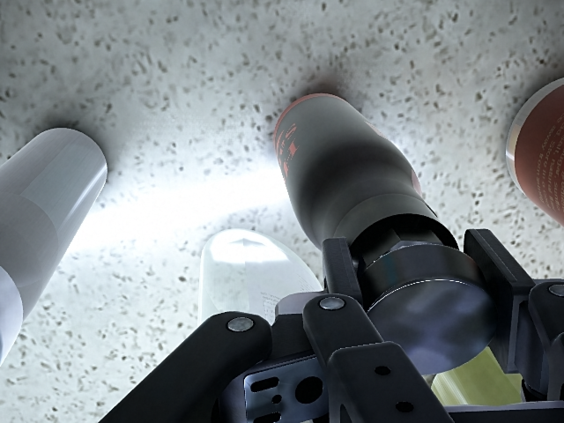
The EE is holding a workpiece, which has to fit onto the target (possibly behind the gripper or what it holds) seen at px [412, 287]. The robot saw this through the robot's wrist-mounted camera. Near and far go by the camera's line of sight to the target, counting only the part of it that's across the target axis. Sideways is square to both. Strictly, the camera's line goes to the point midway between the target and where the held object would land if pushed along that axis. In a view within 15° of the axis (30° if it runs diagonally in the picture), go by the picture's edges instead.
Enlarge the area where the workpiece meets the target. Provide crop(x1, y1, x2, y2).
crop(330, 190, 550, 410)
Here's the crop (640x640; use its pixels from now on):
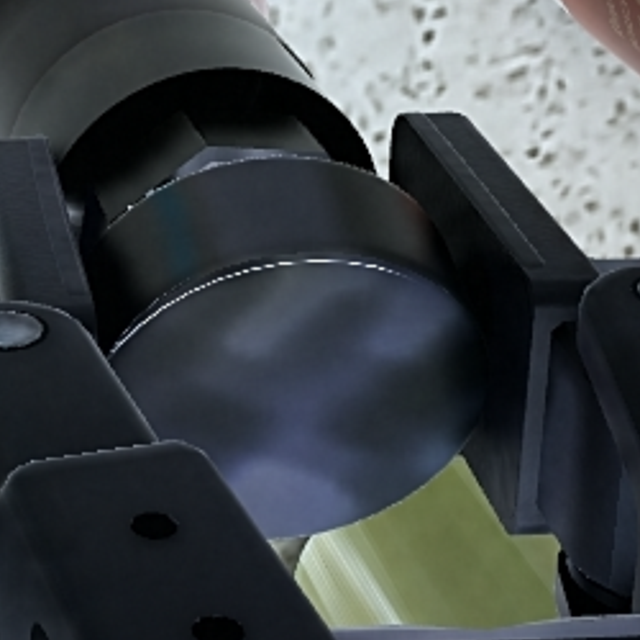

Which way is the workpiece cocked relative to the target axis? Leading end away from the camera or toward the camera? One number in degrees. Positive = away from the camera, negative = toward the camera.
-10

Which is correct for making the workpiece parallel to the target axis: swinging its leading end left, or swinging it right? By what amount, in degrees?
left, 11 degrees

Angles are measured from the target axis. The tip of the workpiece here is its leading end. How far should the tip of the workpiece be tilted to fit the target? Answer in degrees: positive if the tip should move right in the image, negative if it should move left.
-11°
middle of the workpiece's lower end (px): (255, 302)
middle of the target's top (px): (241, 283)
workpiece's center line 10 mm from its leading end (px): (280, 386)
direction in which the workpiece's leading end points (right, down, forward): [-0.02, -0.57, 0.82]
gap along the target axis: 3.9 mm
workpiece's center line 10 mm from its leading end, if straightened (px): (293, 361)
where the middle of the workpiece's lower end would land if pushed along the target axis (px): (242, 280)
